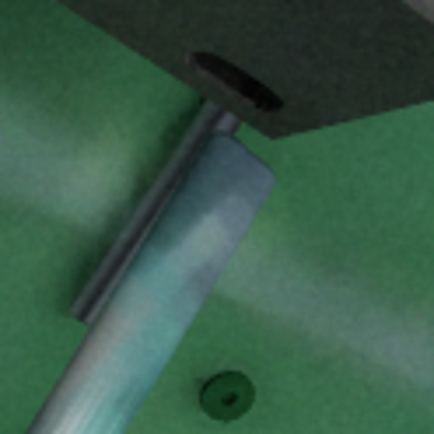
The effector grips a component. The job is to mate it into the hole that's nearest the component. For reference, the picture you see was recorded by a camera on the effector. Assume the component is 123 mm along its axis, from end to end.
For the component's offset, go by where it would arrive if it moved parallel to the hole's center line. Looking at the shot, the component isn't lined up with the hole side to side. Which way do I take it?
Left
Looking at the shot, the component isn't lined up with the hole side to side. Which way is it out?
Right
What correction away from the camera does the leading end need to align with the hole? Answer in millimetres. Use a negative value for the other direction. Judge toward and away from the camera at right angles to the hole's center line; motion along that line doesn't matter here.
-0.6
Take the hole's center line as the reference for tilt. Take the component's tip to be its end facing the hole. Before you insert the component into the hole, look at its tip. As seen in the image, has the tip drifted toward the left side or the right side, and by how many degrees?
The right side, 8 degrees
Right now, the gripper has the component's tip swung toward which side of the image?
Right
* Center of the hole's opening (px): (234, 82)
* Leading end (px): (245, 153)
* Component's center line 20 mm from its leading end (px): (145, 316)
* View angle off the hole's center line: 68°
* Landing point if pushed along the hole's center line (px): (268, 99)
